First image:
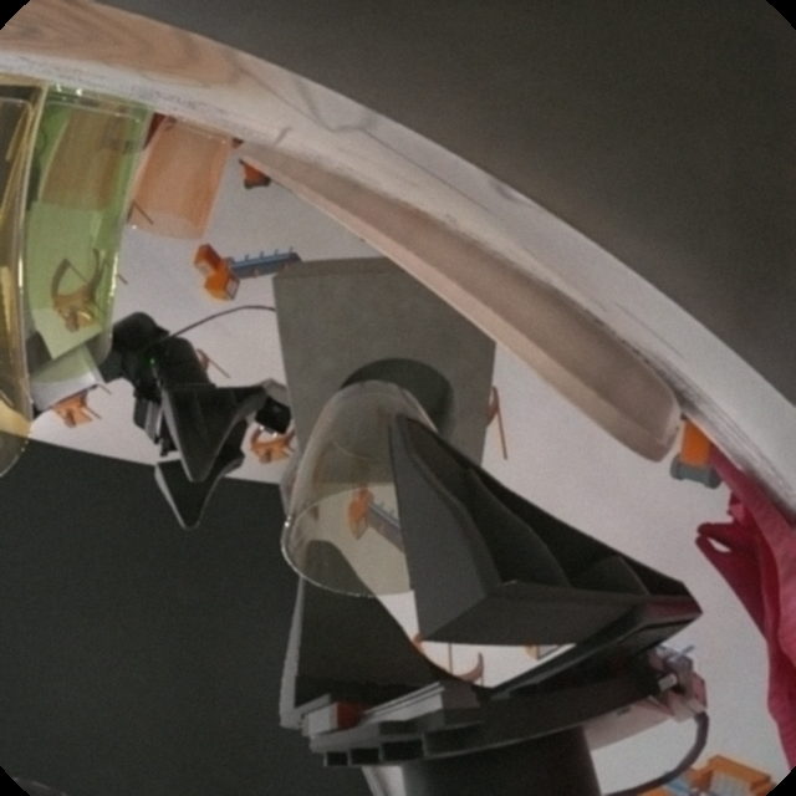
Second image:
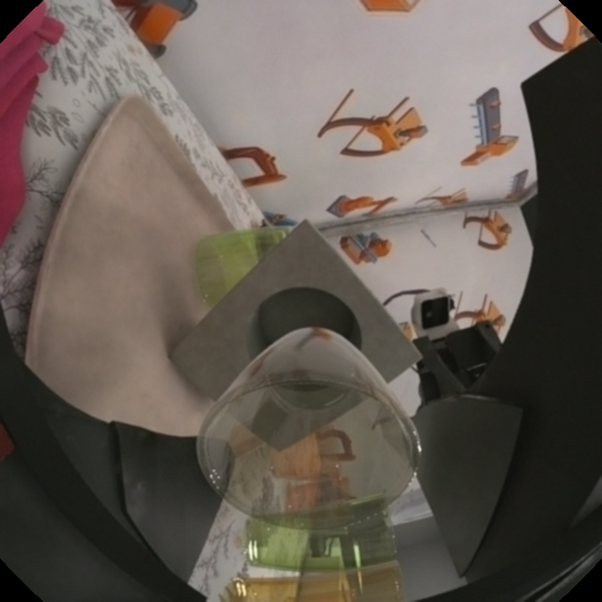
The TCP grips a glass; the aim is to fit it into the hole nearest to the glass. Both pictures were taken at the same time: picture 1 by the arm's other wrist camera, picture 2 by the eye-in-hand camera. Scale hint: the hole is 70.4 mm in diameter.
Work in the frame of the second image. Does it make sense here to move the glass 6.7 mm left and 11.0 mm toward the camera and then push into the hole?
No. Tilt the glass's back end 6° away from the camera, pivoting on its leading end. Then make that move, and push it straight in.
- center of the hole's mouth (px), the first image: [396, 416]
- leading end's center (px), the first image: [372, 424]
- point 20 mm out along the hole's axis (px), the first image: [396, 436]
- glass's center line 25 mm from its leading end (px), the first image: [374, 456]
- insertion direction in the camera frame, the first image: [-0.02, -0.48, 0.87]
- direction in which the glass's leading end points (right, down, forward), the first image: [-0.09, -0.54, 0.84]
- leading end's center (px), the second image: [313, 371]
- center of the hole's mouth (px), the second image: [303, 344]
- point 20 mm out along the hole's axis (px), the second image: [301, 360]
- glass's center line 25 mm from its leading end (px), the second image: [312, 394]
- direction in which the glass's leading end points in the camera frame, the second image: [0.06, -0.20, 0.98]
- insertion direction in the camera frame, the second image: [0.05, -0.29, 0.96]
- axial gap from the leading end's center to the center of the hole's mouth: 13.1 mm
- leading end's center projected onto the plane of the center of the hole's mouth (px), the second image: [313, 360]
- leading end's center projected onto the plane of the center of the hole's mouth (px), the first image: [373, 411]
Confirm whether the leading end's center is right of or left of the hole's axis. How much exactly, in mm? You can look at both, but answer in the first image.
12.7 mm left
